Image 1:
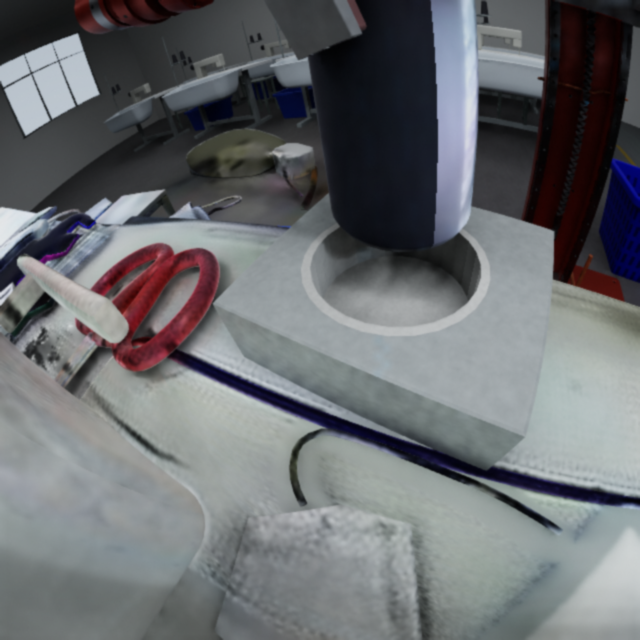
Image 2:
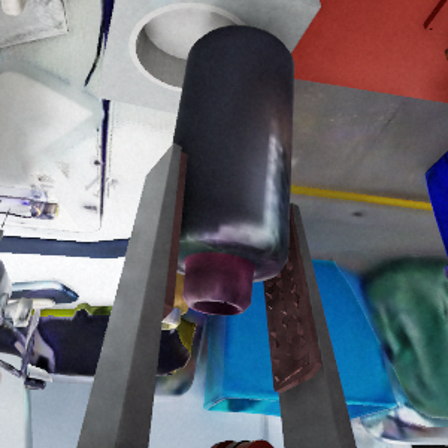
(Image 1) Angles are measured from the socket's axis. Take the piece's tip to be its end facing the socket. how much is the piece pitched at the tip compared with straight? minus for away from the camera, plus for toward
-5.0°

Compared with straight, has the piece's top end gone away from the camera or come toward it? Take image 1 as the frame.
Toward

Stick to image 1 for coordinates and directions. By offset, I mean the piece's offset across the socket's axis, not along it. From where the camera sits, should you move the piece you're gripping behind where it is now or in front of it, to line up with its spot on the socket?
In front

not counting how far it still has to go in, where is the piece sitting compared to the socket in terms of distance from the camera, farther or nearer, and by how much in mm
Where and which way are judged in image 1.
farther, 25 mm

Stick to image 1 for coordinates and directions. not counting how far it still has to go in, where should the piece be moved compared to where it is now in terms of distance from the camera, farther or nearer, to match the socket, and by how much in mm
nearer, 25 mm

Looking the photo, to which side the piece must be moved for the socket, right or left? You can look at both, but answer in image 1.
Left

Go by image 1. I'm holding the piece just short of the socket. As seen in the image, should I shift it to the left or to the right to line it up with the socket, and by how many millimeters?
To the left, 2 mm

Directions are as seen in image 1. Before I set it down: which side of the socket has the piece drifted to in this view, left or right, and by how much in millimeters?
Right, 2 millimeters
